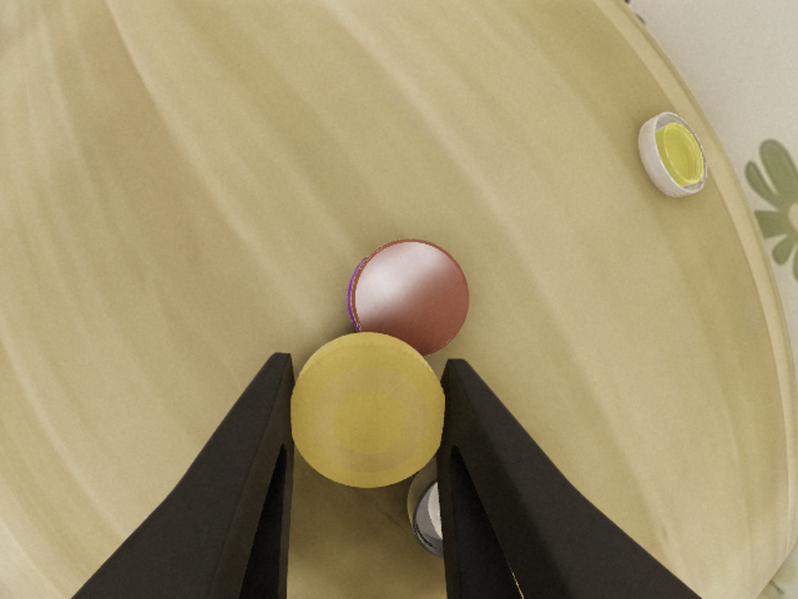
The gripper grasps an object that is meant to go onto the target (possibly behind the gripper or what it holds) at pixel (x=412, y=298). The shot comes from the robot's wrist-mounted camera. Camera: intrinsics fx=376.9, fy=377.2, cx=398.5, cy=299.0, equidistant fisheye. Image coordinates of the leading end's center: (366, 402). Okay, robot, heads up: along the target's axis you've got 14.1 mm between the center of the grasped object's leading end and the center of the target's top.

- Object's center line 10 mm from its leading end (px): (369, 422)
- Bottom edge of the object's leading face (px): (367, 464)
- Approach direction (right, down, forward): [-0.13, 0.00, 0.99]
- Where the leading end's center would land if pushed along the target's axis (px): (364, 386)
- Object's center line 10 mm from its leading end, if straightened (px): (369, 417)

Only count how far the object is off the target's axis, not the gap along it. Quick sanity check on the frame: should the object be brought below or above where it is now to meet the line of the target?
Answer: Above

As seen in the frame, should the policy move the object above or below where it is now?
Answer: Above

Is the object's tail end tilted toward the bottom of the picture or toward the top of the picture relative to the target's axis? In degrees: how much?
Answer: 6° down

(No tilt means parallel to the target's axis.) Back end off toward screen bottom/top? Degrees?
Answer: Toward screen bottom, 6°
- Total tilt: 6°
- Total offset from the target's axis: 24 mm
